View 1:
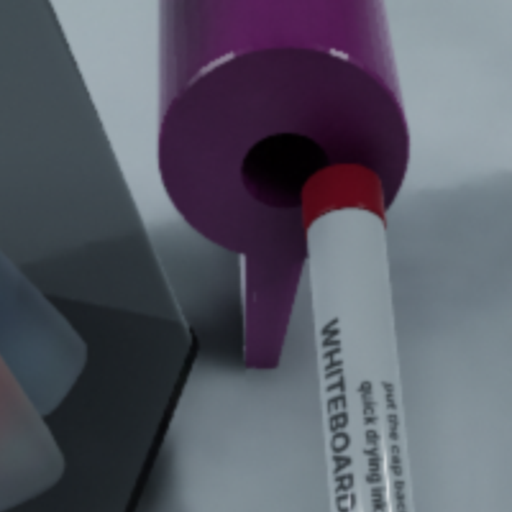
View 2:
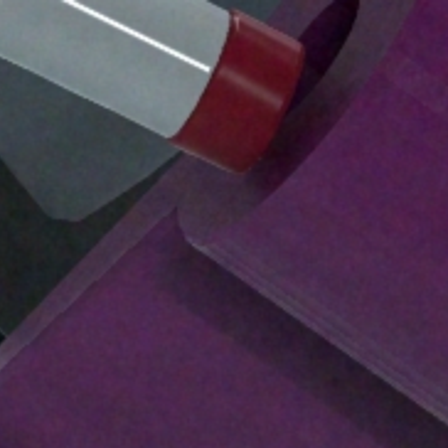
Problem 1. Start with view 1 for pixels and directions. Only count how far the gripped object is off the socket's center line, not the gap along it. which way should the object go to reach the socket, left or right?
left
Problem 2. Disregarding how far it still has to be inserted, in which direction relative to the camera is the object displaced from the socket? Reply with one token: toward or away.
away
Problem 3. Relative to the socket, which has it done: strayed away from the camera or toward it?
away
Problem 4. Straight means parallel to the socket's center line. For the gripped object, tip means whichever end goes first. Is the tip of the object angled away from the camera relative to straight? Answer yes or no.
no
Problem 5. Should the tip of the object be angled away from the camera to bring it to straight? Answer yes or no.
yes
